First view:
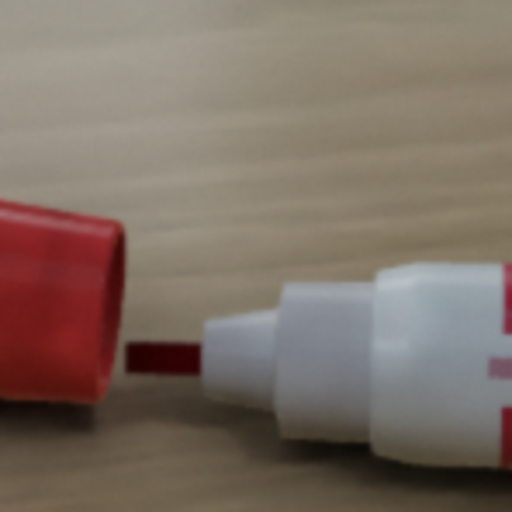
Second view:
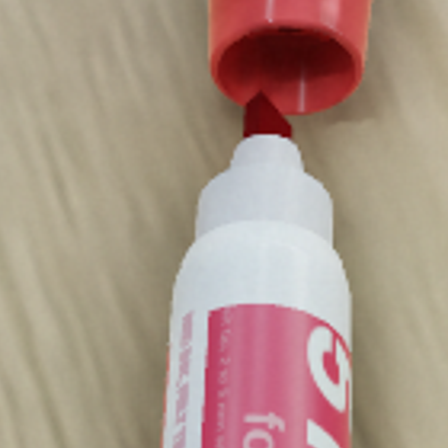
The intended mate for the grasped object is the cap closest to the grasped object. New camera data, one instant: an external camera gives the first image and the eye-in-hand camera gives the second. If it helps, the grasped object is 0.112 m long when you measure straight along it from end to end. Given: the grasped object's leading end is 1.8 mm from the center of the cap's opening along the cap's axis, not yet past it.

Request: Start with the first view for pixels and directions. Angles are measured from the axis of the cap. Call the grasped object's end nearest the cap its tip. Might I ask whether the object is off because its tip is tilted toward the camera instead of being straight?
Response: No
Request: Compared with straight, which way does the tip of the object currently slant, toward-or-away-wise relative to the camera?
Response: Away from the camera
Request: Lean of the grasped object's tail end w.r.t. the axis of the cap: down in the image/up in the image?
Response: up
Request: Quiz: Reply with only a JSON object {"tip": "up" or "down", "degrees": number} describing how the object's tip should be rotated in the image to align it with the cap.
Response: {"tip": "up", "degrees": 5}
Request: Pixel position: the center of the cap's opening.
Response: (111, 312)
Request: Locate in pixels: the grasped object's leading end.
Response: (128, 357)
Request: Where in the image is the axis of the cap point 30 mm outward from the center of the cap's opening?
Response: (471, 353)
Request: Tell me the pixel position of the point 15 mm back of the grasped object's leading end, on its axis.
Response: (307, 361)
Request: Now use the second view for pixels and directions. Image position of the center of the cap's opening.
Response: (285, 70)
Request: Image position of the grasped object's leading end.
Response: (262, 102)
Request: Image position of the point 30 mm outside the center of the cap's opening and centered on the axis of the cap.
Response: (271, 337)
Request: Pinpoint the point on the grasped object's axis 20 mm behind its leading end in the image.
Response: (255, 263)
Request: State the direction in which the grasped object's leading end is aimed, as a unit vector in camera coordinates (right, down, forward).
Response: [0.05, -0.86, 0.51]
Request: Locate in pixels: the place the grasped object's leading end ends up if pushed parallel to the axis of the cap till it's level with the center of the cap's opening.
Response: (263, 87)
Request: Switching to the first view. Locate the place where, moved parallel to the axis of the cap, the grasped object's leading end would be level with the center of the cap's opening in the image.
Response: (106, 354)
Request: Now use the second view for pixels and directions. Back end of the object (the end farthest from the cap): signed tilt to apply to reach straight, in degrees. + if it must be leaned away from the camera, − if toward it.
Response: 6°
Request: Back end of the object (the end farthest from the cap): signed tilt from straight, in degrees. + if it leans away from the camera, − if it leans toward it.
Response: -6°
